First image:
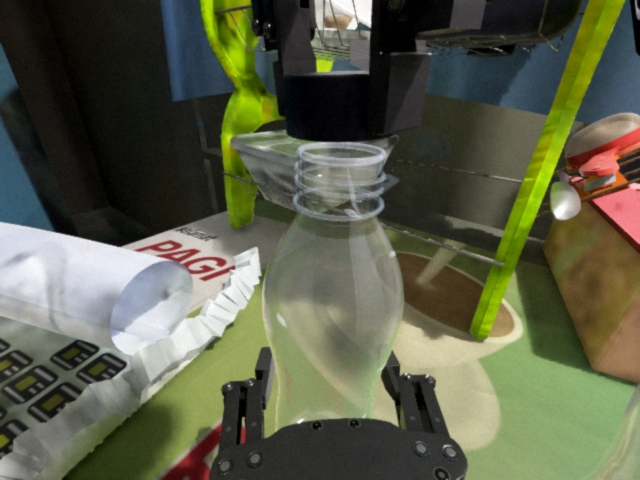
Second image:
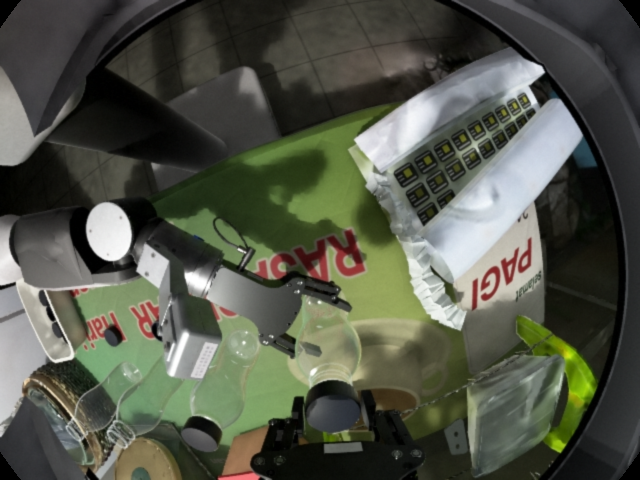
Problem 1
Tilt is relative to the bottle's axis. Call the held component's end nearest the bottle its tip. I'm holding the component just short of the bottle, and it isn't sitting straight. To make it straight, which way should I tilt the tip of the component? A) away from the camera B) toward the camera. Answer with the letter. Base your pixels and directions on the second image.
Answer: B
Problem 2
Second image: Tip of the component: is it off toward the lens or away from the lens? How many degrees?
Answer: Away from the lens, 4.2°
